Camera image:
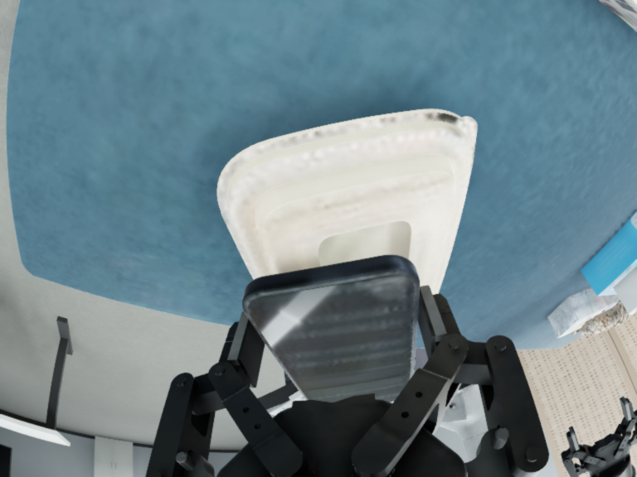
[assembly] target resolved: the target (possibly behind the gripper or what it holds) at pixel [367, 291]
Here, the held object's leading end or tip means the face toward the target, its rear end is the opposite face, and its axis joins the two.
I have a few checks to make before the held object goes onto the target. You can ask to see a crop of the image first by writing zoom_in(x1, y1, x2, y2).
zoom_in(140, 20, 520, 400)
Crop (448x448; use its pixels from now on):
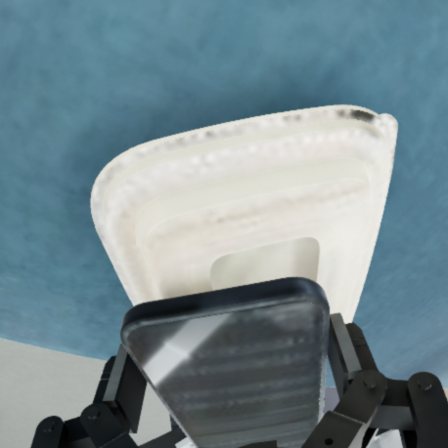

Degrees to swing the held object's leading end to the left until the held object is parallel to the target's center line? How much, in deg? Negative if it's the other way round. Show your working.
Leading end at (245, 392)
10 mm back along its center line: (246, 408)
If it were straight, that would be at (249, 409)
The difference has a component of 2.1 px to the left
At about 1.87 px/mm, that's 2.1 / 1.87 = 1.1 mm
Its rear end leans asin(1.1 / 10) = 6° that way, so its leading end points to the right
So: 6

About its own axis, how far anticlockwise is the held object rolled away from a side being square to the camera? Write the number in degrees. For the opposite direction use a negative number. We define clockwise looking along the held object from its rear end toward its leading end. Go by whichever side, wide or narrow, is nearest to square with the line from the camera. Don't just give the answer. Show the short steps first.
Across its leading end, its midline runs from (171, 400) to (321, 380)
Square to the camera, that would run from (170, 397) to (320, 384)
So it's rolled about 5° anticlockwise
So: 5

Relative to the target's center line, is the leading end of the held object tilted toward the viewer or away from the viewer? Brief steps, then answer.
If it were straight, the held object would be seen about 70° from end-on
It's seen about 62° from end-on
Its rear end leans 70 - 62 = 8° toward the viewer, so its leading end points away from the viewer
So: Away

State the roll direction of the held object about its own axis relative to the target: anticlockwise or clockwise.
Anticlockwise

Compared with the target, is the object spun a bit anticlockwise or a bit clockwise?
anticlockwise

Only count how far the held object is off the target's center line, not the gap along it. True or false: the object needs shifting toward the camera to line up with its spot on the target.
True

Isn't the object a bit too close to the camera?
No

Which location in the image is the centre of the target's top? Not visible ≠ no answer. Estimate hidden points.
(268, 320)

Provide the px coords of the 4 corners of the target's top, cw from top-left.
(140, 235), (373, 186), (331, 360), (206, 390)

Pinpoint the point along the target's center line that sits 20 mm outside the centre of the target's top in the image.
(278, 354)

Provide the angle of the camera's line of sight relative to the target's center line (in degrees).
60

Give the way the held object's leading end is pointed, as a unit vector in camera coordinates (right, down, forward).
[-0.02, -0.66, 0.75]

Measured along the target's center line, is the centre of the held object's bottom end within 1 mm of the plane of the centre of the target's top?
No

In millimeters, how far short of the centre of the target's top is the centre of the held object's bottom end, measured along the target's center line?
23.9 mm

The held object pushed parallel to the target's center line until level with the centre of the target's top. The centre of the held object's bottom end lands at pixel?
(237, 355)
